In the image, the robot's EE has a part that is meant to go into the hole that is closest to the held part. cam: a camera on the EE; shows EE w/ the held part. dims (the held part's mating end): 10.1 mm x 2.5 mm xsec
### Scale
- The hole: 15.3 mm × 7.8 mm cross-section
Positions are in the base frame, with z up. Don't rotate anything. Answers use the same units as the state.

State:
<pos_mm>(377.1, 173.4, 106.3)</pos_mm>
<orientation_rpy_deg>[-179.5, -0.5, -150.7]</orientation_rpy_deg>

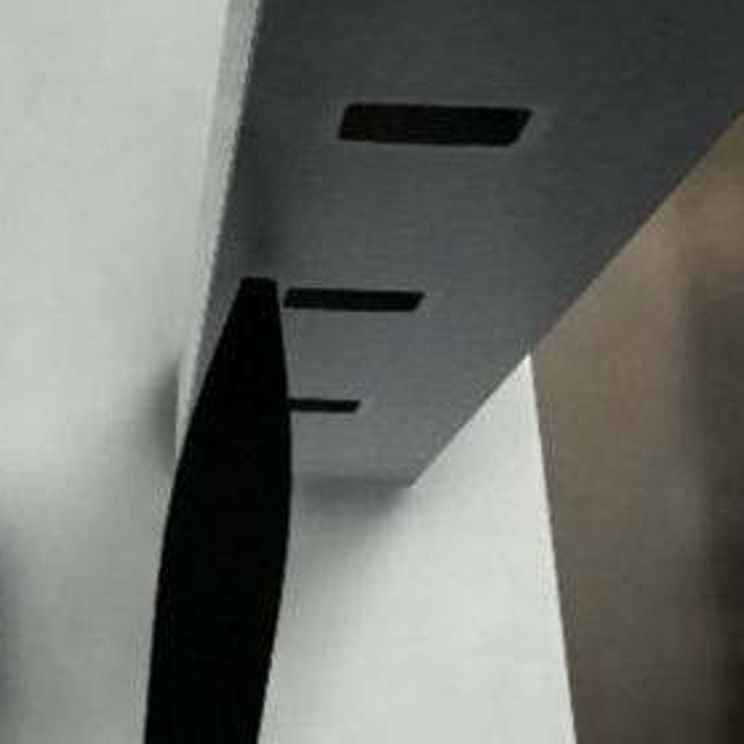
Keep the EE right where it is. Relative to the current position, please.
(0.0, 0.0, 0.0)
